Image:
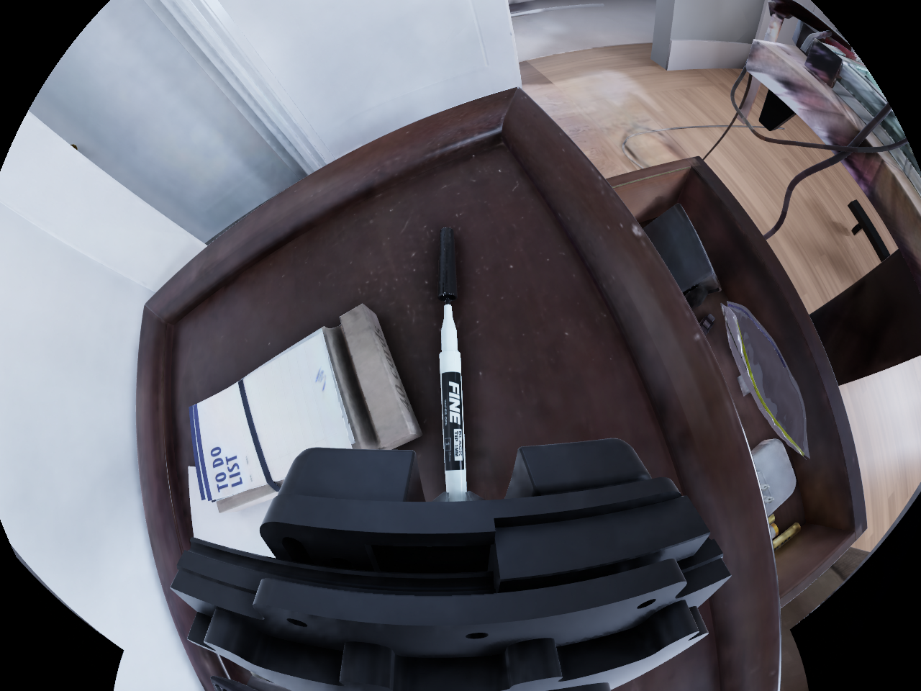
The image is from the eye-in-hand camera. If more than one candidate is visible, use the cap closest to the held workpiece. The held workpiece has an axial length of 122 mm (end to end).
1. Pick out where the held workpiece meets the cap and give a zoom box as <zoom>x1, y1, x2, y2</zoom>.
<zoom>400, 250, 500, 350</zoom>
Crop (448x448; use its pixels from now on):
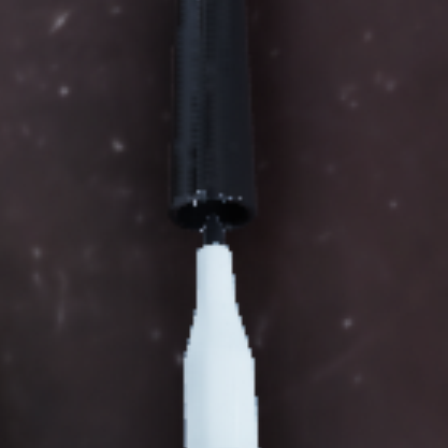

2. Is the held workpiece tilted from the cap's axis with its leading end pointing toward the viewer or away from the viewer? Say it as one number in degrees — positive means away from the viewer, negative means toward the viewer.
4

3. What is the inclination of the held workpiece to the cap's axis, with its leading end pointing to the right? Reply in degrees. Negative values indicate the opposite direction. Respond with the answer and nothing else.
-1
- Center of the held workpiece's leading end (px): (212, 213)
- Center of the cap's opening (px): (212, 216)
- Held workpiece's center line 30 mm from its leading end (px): (222, 439)
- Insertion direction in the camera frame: [-0.03, -0.96, 0.28]
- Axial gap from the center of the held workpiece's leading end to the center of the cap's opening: 0.001 m
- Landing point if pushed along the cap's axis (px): (212, 209)
